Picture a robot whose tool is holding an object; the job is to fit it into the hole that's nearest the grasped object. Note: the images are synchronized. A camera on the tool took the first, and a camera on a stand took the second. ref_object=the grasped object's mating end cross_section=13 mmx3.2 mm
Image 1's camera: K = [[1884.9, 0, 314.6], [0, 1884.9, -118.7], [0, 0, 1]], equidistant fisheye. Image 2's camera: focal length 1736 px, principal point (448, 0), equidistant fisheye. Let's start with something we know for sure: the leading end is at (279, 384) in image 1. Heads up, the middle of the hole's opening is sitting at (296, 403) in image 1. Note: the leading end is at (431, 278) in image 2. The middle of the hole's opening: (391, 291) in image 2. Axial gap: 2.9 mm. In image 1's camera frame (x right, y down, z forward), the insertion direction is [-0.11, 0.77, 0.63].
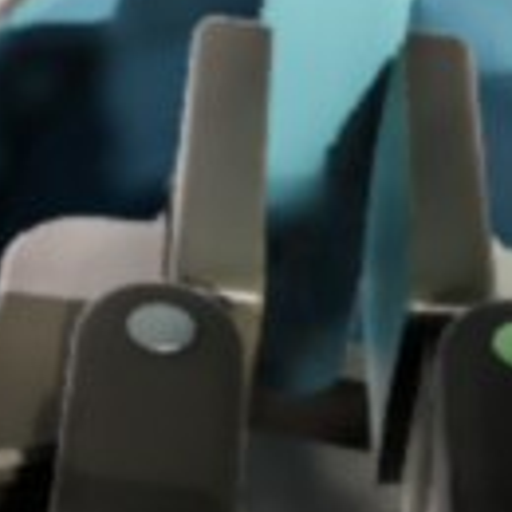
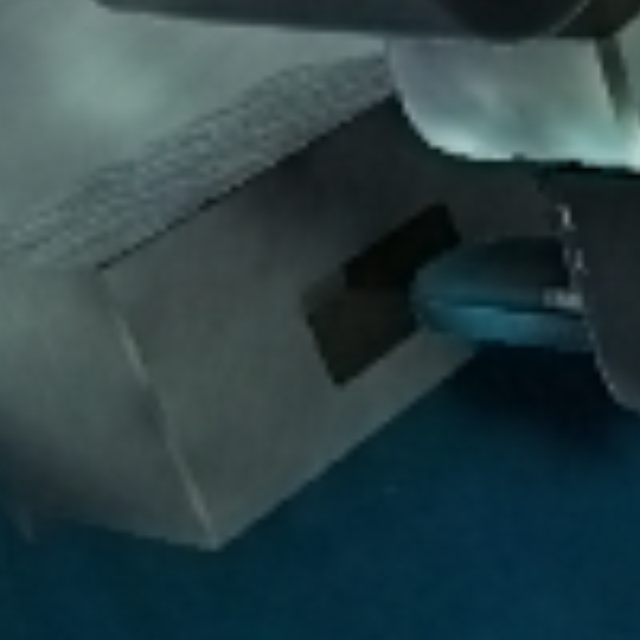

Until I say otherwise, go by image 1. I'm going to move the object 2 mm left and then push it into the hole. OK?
Not yet. That move goes the wrong way. Swing the object's tail end 6° to the near side, pivoting on its leading end. Shift the object 2 mm right. Then push it straight in.

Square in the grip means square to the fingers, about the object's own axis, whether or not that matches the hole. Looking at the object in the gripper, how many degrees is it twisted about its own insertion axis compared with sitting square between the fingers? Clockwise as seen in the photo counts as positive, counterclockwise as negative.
7°

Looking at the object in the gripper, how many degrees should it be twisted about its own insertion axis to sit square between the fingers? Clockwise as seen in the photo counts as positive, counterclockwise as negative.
-7°
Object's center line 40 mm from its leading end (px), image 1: (321, 97)
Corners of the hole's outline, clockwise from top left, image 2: (296, 295), (444, 196), (477, 287), (335, 391)
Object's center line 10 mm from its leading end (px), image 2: (522, 287)
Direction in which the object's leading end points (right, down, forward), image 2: [-0.74, 0.04, 0.67]
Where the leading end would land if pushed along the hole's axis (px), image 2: (407, 278)
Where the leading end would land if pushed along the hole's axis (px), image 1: (276, 400)
